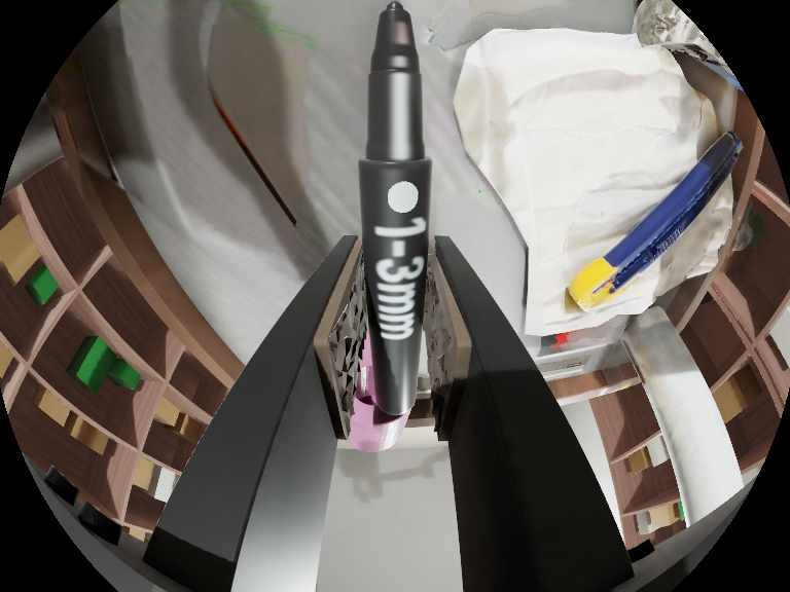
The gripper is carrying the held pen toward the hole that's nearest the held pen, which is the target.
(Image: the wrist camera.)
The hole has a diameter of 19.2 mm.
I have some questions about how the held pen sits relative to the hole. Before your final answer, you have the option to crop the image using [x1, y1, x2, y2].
[270, 270, 510, 510]
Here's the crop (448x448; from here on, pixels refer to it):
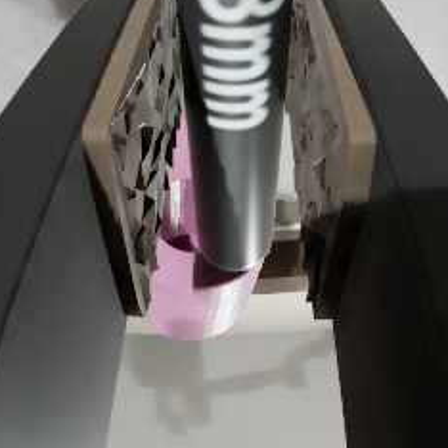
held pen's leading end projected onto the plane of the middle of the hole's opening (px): (234, 247)

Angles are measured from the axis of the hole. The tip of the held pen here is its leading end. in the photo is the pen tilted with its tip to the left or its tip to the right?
right

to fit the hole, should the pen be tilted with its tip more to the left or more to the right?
left
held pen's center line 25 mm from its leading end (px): (234, 168)

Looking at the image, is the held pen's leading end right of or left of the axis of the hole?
right

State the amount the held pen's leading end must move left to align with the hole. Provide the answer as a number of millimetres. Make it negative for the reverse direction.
9.9
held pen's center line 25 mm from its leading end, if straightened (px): (249, 182)
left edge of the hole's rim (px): (151, 207)
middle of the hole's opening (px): (193, 214)

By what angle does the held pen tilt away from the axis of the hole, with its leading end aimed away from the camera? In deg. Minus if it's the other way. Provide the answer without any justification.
-6

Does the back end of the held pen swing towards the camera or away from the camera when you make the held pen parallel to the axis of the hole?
towards
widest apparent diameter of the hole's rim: 85 px
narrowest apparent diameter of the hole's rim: 74 px
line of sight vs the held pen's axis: 32 deg
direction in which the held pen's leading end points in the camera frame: [0.00, 0.80, 0.59]
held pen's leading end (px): (235, 243)

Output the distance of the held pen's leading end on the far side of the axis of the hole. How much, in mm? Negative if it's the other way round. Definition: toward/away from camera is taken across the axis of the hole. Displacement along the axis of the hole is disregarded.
-6.8

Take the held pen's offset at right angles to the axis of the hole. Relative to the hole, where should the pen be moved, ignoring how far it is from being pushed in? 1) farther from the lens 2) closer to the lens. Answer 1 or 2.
1
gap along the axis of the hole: 2.0 mm
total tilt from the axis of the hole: 9 deg
